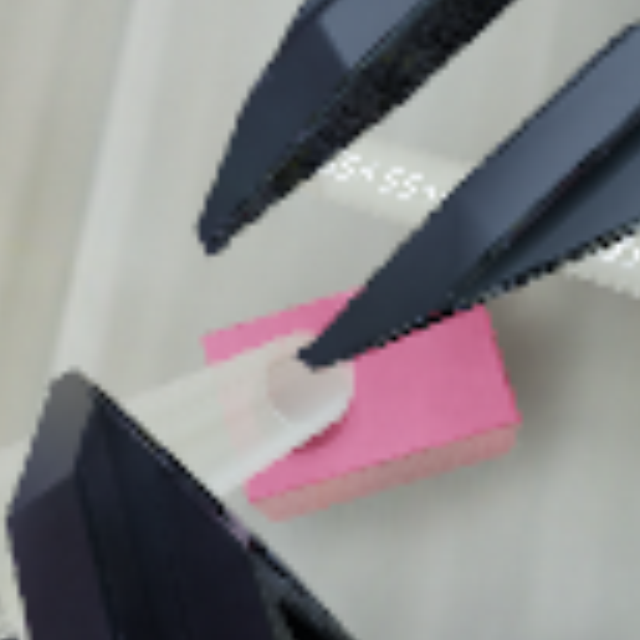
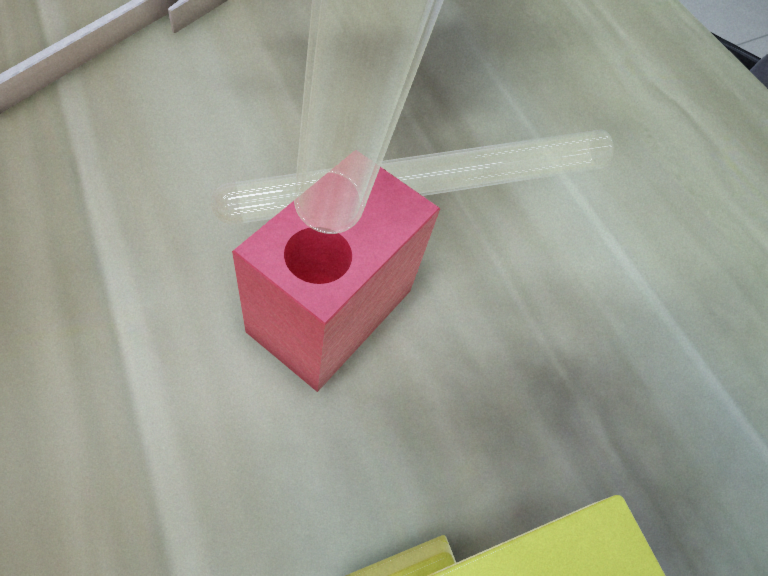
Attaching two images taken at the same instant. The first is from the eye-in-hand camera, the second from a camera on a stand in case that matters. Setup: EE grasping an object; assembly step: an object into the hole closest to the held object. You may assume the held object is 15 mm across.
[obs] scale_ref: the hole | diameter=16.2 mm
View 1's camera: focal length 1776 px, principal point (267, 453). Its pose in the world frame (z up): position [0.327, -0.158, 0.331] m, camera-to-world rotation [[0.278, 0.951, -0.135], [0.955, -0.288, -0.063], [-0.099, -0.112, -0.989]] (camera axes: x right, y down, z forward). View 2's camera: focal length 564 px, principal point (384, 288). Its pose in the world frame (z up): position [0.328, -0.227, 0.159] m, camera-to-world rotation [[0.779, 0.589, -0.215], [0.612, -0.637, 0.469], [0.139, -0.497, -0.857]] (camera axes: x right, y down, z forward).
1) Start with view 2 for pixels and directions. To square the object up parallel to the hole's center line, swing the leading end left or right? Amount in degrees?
3° right
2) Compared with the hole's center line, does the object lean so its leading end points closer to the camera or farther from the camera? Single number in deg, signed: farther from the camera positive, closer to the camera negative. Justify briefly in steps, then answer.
If it were straight, the object would be seen about 39° from end-on
It's seen about 23° from end-on
Its rear end leans 39 - 23 = 16° closer to the camera, so its leading end points farther from the camera
Final answer: 16
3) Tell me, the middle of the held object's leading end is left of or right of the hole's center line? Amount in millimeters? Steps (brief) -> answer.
Leading end at (329, 201), hole at (318, 254)
Gap along the axis ≈ 18.2 mm
Pushed straight in, it lands at (325, 248)
Its miss has a component of 6.3 px right
Scale that way ≈ 4.18 px/mm
Offset = 6.3 / 4.18 = 1.5 mm
Final answer: 1.5 mm right
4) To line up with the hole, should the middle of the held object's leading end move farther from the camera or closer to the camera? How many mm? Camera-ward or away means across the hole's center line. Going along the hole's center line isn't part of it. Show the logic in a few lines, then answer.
Leading end at (329, 201), hole at (318, 254)
Gap along the axis ≈ 18.2 mm
Pushed straight in, it lands at (325, 248)
Its miss has a component of 6.5 px farther from the camera
Scale that way ≈ 3.47 px/mm
Offset = 6.5 / 3.47 = 1.9 mm
Final answer: 1.9 mm closer
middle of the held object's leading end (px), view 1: (306, 381)
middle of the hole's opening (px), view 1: (301, 402)
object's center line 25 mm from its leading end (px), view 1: (272, 398)
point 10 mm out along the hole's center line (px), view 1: (295, 393)
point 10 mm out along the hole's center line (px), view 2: (320, 230)
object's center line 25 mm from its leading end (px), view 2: (342, 144)
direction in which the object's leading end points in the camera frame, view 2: [-0.18, 0.24, 0.95]
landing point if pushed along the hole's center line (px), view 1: (315, 398)
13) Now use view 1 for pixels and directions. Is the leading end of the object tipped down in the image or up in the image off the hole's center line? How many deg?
14° up
